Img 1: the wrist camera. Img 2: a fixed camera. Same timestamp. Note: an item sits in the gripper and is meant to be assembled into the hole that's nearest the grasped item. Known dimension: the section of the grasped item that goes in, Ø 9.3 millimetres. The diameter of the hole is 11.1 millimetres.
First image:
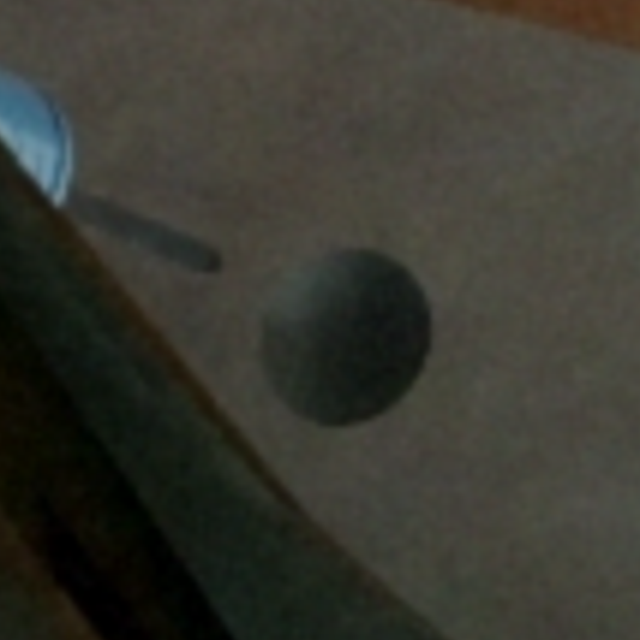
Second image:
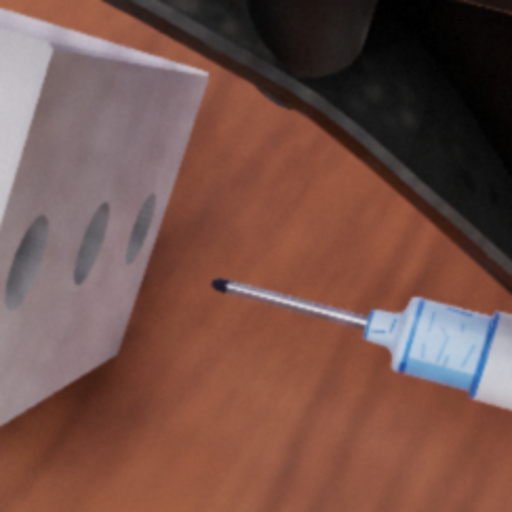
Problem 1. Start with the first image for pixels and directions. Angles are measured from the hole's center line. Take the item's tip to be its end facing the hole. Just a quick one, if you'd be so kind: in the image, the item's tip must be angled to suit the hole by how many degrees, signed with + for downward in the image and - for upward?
+4°
